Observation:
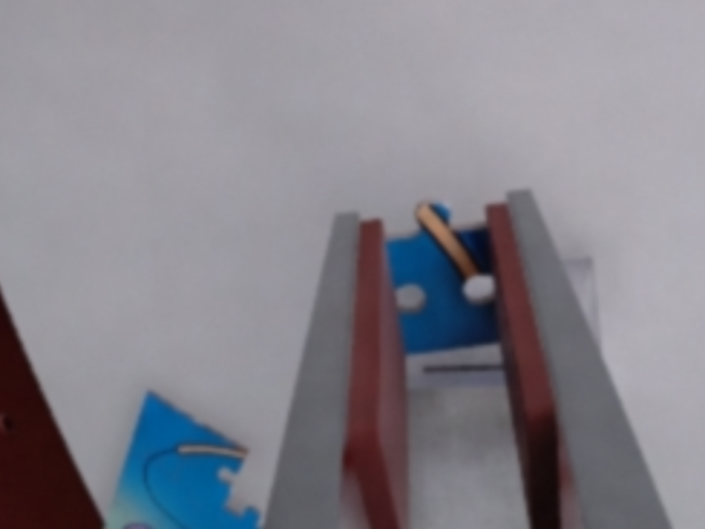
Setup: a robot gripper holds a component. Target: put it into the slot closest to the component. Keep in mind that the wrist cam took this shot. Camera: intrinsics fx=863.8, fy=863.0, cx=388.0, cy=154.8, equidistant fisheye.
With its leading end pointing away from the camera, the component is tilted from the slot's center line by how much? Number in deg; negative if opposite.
19.6

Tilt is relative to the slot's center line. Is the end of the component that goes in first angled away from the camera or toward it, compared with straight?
away

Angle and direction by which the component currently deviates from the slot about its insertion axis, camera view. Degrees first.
14.7° counterclockwise

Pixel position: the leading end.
[452, 346]

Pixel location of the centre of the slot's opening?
[471, 368]

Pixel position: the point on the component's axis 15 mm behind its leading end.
[440, 263]

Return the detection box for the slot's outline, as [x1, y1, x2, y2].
[418, 362, 525, 372]

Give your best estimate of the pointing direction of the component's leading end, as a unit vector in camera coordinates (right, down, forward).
[0.15, 0.88, 0.46]

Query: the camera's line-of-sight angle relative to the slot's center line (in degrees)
67.4

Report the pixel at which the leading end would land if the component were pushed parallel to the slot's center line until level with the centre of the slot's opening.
[455, 370]

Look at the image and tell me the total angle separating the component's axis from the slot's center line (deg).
19.6
